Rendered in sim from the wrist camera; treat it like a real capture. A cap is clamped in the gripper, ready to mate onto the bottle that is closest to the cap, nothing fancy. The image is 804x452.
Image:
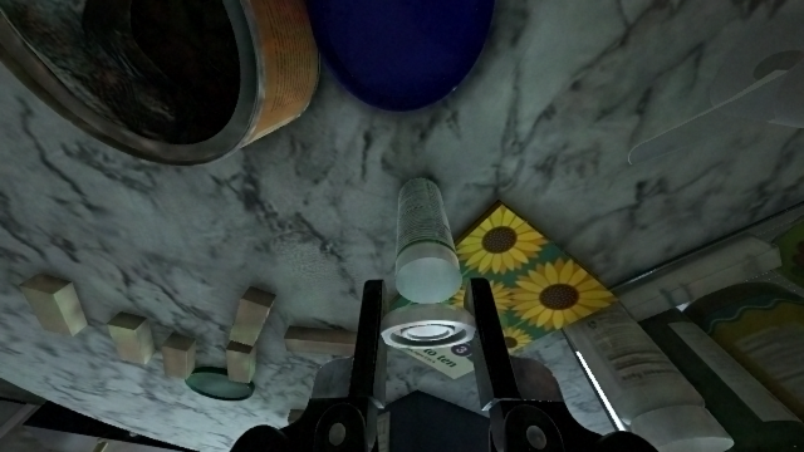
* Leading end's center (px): [426, 319]
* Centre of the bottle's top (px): [428, 282]
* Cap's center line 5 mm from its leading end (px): [427, 334]
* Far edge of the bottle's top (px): [430, 304]
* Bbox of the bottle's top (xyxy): [394, 257, 462, 304]
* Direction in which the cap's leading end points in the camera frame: [-0.02, -0.77, 0.64]
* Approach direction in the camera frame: [0.02, -0.56, 0.83]
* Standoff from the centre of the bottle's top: 20 mm
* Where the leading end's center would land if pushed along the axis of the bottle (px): [423, 279]
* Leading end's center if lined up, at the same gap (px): [432, 323]

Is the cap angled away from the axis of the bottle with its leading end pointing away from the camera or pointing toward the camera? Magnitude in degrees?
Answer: Toward, 16.5 degrees

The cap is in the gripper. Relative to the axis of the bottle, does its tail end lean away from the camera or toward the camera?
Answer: Away

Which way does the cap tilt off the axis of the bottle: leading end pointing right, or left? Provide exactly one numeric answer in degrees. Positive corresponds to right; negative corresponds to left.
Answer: -0.2

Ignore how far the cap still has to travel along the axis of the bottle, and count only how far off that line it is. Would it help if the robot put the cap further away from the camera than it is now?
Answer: Yes
